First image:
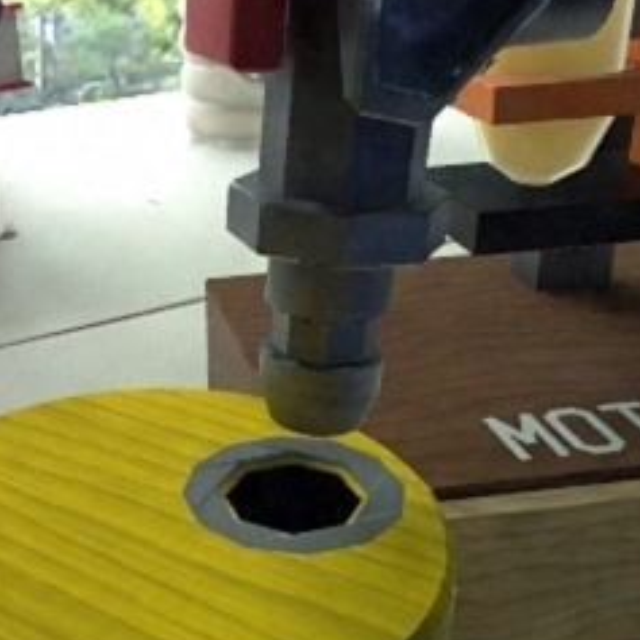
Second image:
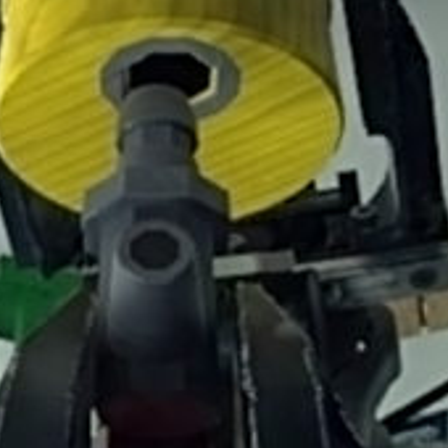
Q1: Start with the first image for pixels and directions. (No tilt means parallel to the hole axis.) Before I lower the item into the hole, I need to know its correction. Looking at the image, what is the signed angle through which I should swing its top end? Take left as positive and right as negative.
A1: 4°

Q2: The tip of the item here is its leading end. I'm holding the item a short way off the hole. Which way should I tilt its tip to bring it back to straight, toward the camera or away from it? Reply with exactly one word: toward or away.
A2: away

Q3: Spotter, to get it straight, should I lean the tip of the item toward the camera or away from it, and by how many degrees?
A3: Away from the camera, 2°

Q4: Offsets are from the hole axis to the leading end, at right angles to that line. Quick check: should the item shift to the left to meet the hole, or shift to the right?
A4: It should shift to the left.

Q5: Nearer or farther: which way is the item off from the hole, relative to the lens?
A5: Farther

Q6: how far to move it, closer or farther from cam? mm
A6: closer, 3.1 mm

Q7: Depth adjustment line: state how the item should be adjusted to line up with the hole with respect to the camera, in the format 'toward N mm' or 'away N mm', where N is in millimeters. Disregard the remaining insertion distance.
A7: toward 3.1 mm
